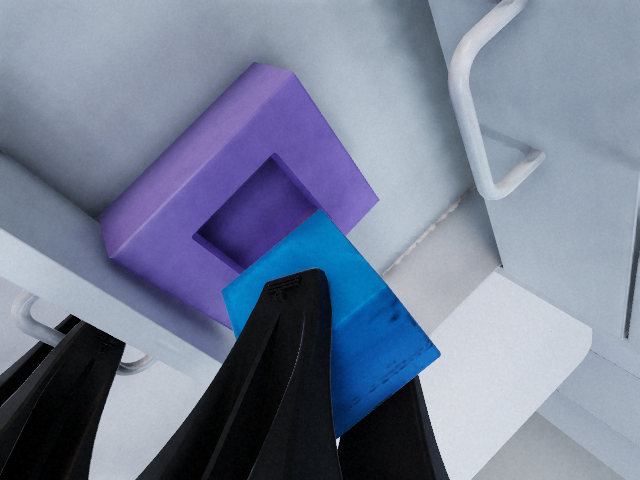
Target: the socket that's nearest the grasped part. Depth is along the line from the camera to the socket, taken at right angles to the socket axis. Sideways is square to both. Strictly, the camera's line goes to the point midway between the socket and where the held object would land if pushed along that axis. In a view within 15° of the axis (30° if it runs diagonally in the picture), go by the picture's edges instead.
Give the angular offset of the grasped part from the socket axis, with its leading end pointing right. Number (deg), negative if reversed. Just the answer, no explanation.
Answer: 9
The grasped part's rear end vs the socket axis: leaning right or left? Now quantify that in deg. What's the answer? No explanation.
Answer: Left, 9°
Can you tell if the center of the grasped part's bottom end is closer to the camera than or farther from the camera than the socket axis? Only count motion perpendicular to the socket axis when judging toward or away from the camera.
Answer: Farther
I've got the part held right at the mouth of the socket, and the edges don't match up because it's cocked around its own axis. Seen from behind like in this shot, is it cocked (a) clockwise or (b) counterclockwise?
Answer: a
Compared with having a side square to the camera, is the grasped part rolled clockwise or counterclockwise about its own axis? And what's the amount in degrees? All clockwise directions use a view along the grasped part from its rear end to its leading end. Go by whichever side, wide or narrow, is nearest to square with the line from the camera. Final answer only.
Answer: Counterclockwise, 11°
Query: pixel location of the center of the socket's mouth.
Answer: [268, 227]
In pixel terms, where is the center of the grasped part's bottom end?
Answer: [304, 282]
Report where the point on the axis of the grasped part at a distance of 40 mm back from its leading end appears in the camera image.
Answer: [347, 354]
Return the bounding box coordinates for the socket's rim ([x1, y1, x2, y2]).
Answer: [190, 151, 333, 292]
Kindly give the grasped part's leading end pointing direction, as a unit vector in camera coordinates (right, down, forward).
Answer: [-0.38, -0.51, 0.77]
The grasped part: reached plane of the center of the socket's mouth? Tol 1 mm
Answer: No
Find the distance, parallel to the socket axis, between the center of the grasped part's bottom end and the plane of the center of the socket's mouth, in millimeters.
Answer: 36.5 mm
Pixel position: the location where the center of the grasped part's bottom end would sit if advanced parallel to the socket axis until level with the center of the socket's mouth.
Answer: [266, 242]
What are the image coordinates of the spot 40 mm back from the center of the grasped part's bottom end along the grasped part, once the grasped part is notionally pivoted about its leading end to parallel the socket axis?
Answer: [363, 344]
